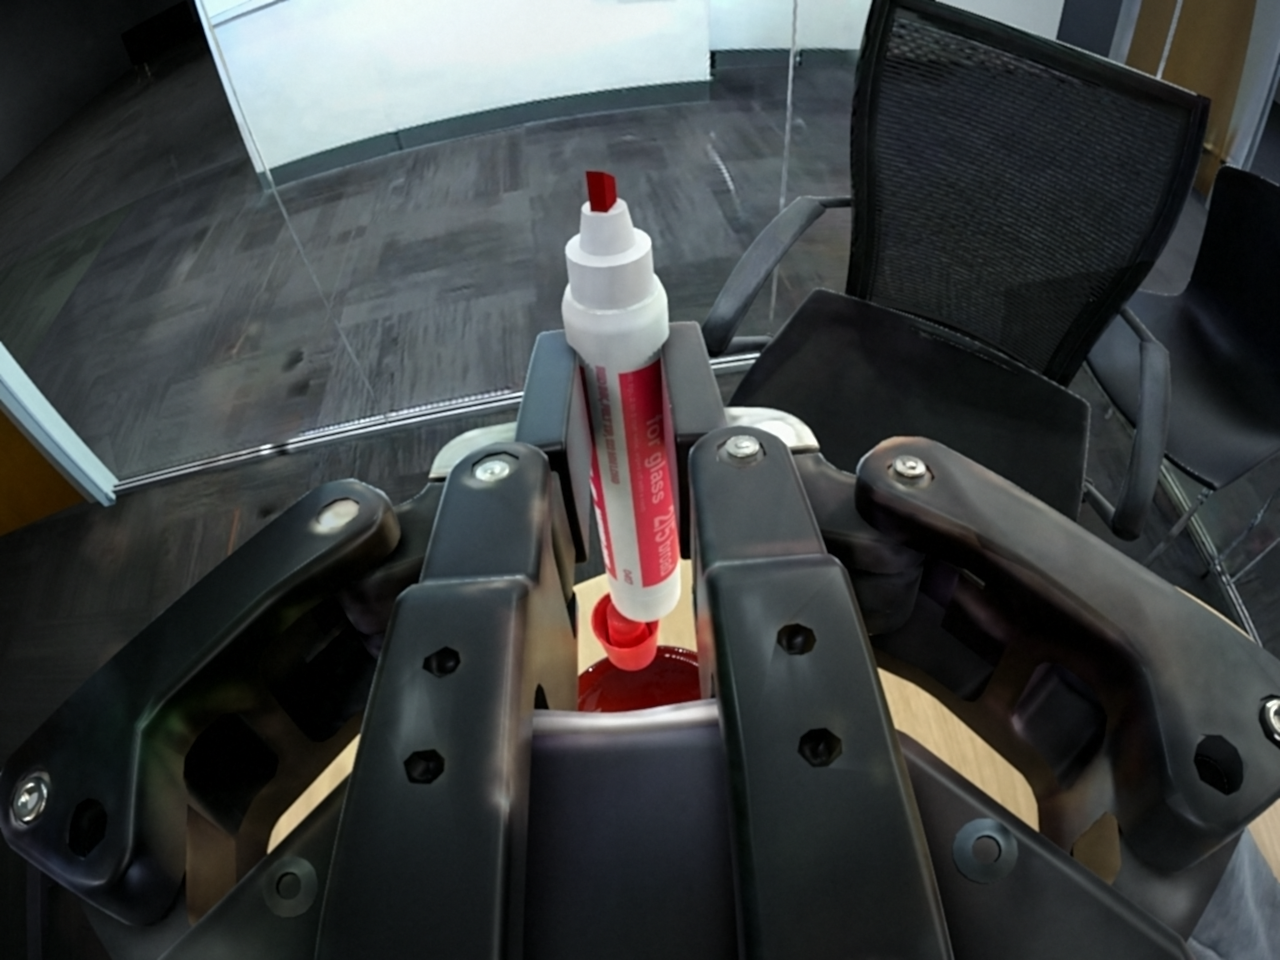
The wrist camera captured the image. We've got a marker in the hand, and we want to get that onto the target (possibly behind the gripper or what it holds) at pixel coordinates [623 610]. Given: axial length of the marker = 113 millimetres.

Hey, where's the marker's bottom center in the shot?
(645, 592)
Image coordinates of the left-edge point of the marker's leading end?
(611, 598)
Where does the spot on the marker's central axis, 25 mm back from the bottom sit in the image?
(639, 537)
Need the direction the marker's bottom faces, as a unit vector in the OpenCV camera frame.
[0.06, 0.65, 0.76]
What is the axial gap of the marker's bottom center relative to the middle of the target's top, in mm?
3 mm
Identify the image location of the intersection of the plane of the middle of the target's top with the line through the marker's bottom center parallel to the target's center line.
(646, 597)
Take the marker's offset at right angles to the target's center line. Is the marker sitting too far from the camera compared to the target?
Yes
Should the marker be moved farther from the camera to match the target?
No
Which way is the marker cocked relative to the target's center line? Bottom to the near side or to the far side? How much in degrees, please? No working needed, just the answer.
Near side, 4.0°
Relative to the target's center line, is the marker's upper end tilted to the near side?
No
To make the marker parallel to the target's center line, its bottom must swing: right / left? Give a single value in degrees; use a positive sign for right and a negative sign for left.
1.1
